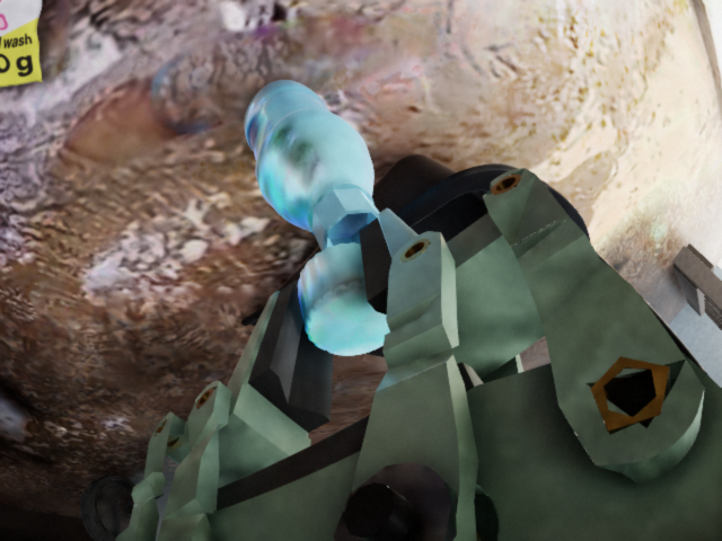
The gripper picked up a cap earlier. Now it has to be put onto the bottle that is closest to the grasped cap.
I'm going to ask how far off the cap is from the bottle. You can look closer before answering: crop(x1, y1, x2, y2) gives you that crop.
crop(230, 160, 410, 340)
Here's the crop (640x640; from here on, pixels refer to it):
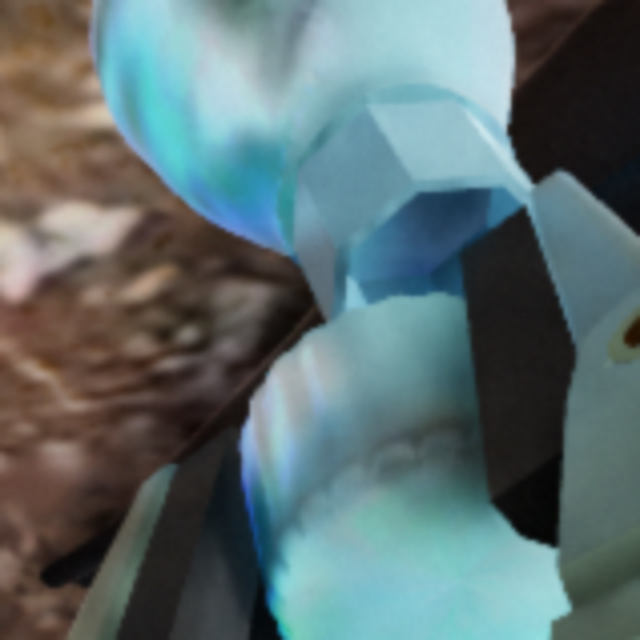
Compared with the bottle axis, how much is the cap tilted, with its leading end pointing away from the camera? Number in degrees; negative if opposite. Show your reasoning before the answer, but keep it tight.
Leading end at (409, 434)
10 mm back along its center line: (432, 504)
If it were straight, that would be at (445, 508)
The difference has a component of 8.4 px closer to the camera
At about 7.38 px/mm, that's 8.4 / 7.38 = 1.1 mm
Its tail end leans asin(1.1 / 10) = 6° that way, so its leading end points farther from the camera
Final answer: +6
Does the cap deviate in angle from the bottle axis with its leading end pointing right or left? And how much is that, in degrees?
right, 5°
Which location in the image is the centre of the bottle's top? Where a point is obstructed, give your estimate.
(447, 279)
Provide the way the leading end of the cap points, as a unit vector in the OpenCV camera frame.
[-0.23, -0.59, 0.77]
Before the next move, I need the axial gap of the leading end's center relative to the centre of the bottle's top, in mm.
18.5 mm
